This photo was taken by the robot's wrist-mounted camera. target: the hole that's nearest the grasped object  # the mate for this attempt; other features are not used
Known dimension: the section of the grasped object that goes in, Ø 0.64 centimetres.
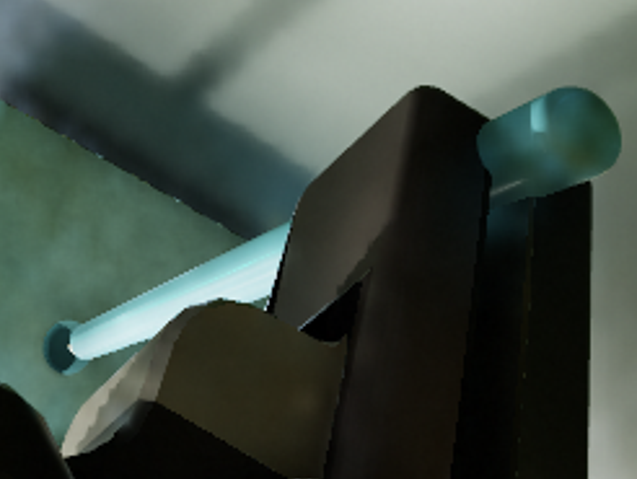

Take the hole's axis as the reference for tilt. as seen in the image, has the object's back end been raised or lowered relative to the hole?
it's been raised.
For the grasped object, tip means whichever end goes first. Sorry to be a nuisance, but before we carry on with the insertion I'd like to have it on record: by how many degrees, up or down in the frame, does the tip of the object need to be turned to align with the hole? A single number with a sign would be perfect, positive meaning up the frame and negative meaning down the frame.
+3.2°
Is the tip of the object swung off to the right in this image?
Yes.
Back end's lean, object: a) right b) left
b
